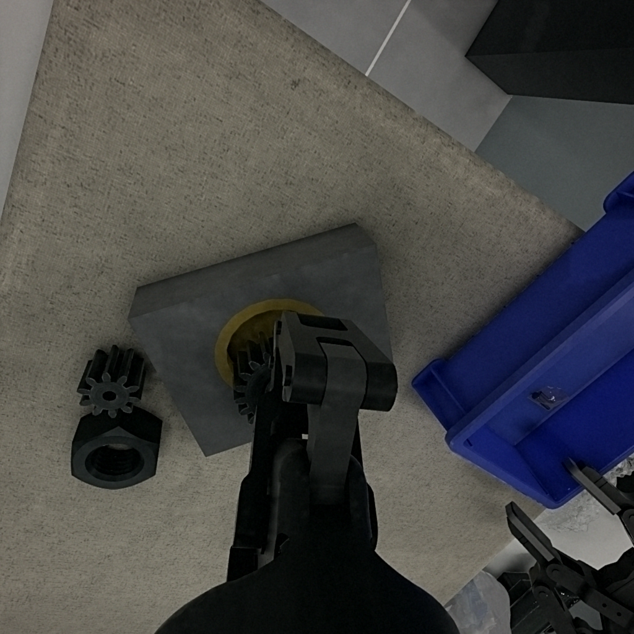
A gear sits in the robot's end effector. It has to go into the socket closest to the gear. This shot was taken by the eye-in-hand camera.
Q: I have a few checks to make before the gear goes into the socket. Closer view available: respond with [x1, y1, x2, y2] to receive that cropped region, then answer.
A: [220, 250, 400, 430]
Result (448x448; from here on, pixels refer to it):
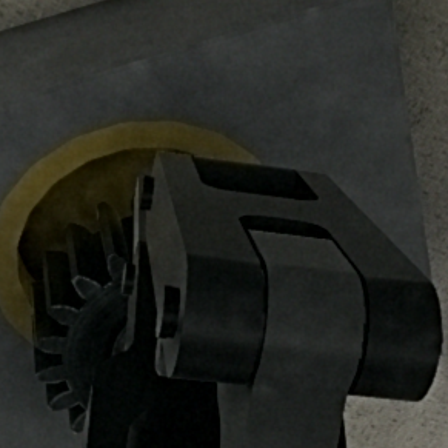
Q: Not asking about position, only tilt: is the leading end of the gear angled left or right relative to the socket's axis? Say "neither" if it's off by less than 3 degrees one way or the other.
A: neither
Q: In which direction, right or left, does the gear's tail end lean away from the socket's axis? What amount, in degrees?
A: 0 degrees
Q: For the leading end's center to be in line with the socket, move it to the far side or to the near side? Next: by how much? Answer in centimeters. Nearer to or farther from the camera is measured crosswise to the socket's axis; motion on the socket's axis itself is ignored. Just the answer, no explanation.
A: Near side, 0.8 cm
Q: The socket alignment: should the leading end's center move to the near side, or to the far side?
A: Near side
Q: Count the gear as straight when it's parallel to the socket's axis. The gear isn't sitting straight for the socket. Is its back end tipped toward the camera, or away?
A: Toward
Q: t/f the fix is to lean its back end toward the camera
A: false
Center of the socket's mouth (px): [142, 254]
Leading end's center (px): [152, 294]
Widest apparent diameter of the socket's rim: 247 px
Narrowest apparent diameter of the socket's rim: 198 px
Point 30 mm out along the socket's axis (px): [166, 348]
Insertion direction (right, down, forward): [-0.23, -0.50, 0.83]
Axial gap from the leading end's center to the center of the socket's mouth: 0.3 cm
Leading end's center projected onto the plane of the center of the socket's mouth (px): [150, 285]
